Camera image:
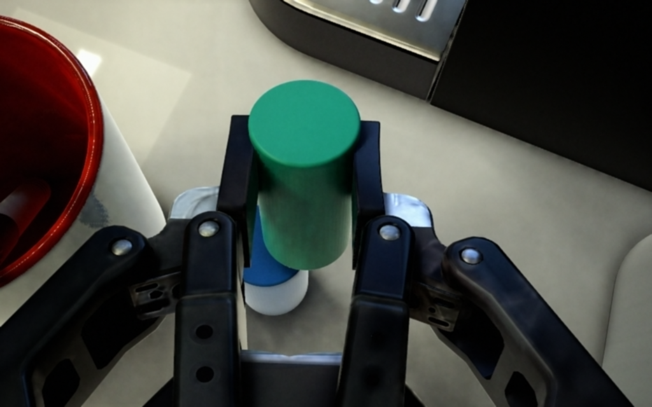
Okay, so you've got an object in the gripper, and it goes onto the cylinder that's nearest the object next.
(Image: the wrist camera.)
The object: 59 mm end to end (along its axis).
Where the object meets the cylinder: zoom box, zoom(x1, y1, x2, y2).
zoom(150, 107, 450, 407)
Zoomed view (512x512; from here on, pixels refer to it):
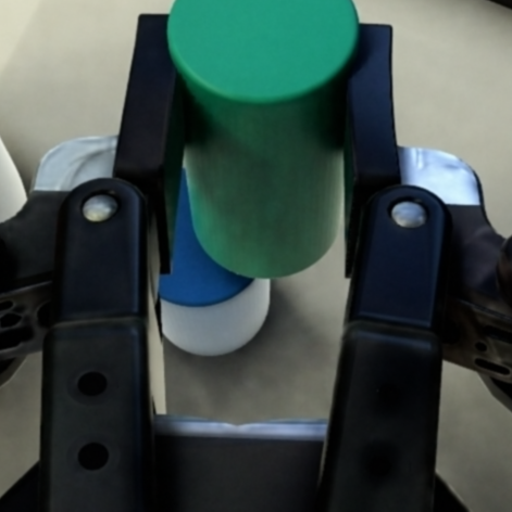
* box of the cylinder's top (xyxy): [123, 164, 270, 306]
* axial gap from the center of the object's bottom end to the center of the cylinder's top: 5.9 mm
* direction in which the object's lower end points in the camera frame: [-0.01, 0.53, 0.85]
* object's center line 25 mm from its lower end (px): (265, 144)
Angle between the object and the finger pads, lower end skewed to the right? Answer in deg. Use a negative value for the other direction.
1
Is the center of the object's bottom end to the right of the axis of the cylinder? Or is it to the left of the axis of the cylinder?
right
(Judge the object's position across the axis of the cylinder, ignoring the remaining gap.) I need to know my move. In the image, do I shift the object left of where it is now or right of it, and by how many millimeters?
Left of it, 14.3 mm
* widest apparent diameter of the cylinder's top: 147 px
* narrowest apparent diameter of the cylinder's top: 139 px
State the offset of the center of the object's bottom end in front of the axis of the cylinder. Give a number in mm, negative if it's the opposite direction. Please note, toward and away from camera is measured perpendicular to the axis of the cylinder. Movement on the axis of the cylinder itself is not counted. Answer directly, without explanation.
-0.6
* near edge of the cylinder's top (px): (205, 306)
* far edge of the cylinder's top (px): (189, 164)
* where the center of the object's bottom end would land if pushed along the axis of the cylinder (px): (267, 222)
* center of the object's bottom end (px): (267, 213)
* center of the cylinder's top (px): (197, 233)
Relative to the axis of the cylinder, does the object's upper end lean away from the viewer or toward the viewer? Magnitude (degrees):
13 deg away
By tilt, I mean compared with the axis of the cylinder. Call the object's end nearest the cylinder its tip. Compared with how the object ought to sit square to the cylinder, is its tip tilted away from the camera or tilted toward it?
Toward it
